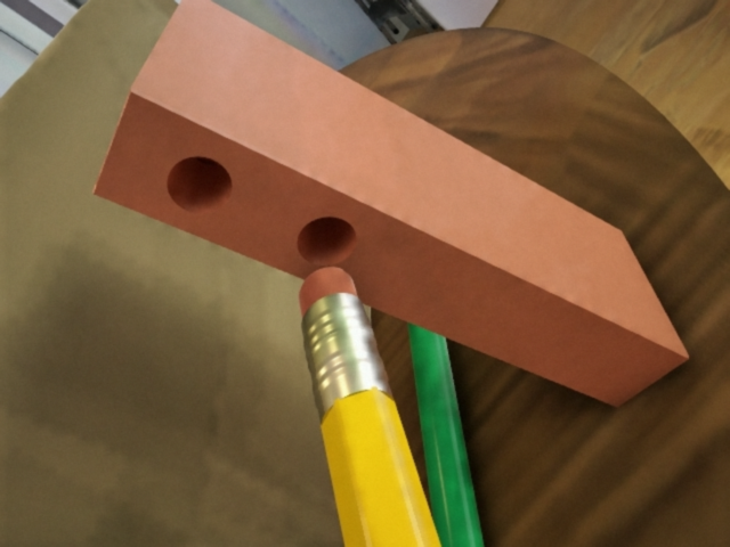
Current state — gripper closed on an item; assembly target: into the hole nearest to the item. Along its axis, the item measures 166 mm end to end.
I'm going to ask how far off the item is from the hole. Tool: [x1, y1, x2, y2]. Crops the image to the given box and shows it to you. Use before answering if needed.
[80, 150, 470, 540]
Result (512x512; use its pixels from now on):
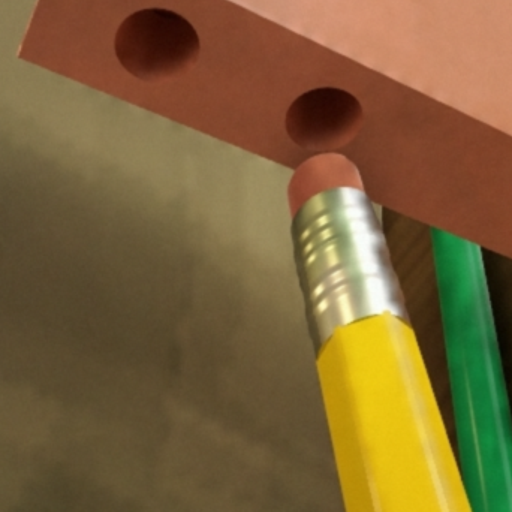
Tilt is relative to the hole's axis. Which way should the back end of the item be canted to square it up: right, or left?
It should be canted left.
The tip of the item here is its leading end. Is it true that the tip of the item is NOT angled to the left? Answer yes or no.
no
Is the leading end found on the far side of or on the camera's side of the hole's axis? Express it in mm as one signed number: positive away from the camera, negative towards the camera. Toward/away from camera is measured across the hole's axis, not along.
-2.6
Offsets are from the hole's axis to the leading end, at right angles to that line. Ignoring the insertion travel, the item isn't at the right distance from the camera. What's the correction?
Move it farther from the camera.
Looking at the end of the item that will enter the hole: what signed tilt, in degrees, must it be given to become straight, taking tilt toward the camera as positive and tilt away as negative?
3°
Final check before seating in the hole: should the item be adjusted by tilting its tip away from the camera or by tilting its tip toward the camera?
It should be adjusted by tilting its tip 3° toward the camera.
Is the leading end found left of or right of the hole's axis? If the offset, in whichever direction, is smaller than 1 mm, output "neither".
neither
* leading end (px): [320, 177]
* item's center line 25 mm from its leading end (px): [387, 430]
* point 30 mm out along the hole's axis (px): [314, 385]
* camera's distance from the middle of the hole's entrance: 8.0 cm
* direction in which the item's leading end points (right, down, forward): [-0.22, -0.63, 0.74]
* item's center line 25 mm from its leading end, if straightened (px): [311, 446]
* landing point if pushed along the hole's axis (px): [323, 99]
